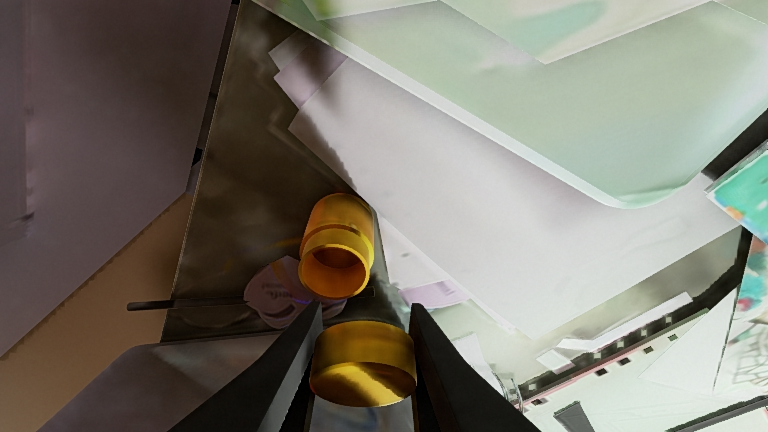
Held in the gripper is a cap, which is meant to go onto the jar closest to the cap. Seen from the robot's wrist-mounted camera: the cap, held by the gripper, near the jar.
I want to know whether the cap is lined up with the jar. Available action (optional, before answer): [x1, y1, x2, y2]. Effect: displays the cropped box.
[180, 170, 440, 430]
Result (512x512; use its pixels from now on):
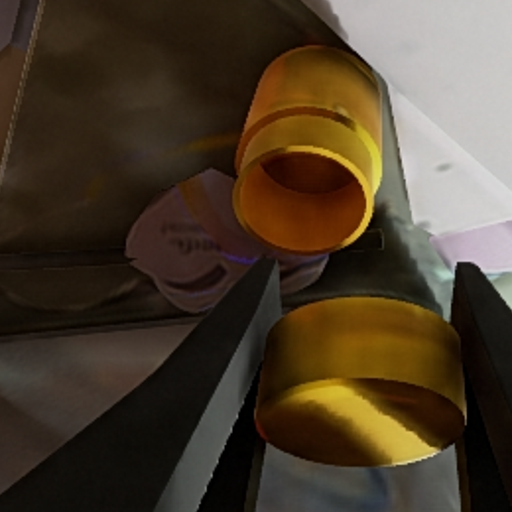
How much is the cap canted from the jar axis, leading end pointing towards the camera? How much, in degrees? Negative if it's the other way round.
+12
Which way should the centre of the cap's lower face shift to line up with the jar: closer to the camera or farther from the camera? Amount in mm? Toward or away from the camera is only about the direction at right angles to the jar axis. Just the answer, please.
closer, 4.7 mm
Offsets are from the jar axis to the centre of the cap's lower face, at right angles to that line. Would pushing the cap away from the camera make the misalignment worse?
Yes
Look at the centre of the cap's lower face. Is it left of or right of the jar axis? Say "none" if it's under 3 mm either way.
right
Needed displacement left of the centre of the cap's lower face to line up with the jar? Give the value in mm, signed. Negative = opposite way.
+11.7
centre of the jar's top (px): (303, 203)
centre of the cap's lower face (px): (363, 350)
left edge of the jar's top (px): (231, 197)
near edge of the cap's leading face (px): (373, 297)
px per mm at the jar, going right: 5.8
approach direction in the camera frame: [-0.02, -0.49, 0.87]
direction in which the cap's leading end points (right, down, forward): [-0.01, -0.66, 0.75]
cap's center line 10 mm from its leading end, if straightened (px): (361, 412)
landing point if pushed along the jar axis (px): (367, 229)
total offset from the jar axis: 12.6 mm
